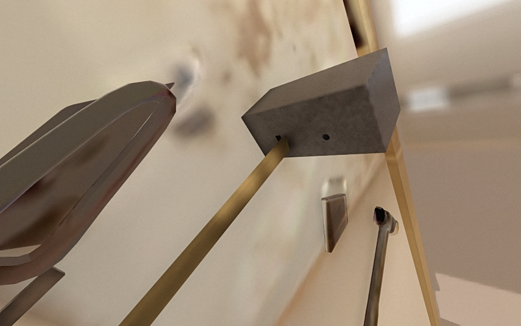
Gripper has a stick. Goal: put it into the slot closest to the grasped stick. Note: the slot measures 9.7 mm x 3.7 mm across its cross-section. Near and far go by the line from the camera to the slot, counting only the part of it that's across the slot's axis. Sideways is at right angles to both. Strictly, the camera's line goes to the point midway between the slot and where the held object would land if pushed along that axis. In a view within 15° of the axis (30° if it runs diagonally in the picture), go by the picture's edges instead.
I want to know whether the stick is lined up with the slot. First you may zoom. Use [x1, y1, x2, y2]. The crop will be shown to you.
[210, 110, 310, 210]
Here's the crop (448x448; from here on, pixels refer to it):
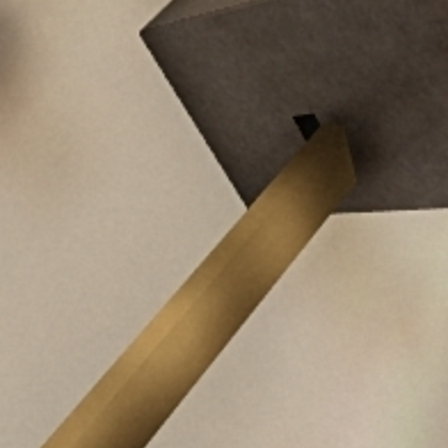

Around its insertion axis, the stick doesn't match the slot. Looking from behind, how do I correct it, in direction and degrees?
Counter-clockwise by 16°

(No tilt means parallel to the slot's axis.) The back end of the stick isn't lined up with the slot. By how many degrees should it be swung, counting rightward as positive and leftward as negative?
+2°

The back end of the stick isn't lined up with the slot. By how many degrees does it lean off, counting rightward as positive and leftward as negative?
-2°

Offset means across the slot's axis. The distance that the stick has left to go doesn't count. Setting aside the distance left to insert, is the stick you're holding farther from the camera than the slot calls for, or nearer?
Nearer

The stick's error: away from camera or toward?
Toward the camera.

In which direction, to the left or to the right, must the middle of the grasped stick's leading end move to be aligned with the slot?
Left

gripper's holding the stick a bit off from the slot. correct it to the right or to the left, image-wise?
to the left

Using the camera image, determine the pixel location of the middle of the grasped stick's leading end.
(340, 152)

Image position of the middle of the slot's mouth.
(319, 144)

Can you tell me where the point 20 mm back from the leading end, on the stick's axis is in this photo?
(255, 254)

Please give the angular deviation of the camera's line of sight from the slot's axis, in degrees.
50

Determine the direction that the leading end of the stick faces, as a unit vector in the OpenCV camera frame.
[0.56, -0.64, 0.53]

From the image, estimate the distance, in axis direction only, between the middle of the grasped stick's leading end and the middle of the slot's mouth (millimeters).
0.4

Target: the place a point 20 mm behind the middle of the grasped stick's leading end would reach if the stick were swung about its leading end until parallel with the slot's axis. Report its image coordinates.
(261, 257)

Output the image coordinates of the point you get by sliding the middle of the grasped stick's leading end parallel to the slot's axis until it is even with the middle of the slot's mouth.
(341, 150)

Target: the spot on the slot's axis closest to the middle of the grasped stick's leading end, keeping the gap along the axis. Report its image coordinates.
(318, 146)
